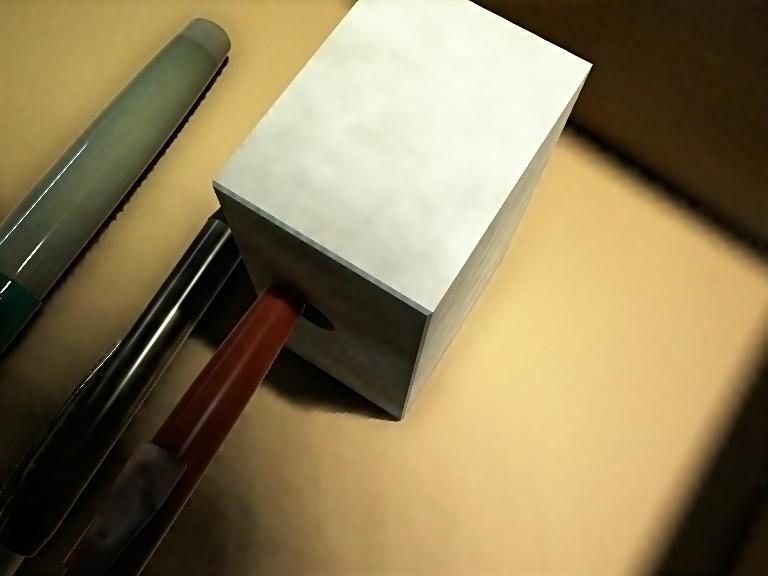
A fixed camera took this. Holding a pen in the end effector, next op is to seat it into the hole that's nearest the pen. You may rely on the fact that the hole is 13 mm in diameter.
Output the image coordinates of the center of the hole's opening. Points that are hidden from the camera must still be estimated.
(306, 311)

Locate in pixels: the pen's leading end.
(288, 294)

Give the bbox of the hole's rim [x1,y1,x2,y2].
[278, 290, 335, 331]

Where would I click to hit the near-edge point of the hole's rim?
(311, 305)

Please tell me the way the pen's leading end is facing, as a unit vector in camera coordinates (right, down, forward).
[0.49, -0.79, 0.37]

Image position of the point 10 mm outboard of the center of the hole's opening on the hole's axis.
(276, 354)

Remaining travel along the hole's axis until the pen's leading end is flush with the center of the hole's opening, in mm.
1 mm

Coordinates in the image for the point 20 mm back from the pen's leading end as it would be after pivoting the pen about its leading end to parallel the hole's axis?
(222, 385)

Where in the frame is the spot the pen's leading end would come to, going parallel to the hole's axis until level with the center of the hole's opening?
(290, 290)

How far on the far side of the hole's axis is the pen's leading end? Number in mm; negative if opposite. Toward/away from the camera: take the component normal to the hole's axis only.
-6

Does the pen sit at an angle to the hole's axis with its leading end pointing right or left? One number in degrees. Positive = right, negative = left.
-2

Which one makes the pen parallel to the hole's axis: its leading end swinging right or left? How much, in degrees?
2° right

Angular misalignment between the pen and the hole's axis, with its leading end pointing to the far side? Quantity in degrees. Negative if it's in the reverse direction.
4

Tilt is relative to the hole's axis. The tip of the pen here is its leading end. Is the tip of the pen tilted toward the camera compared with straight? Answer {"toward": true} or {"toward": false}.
{"toward": false}
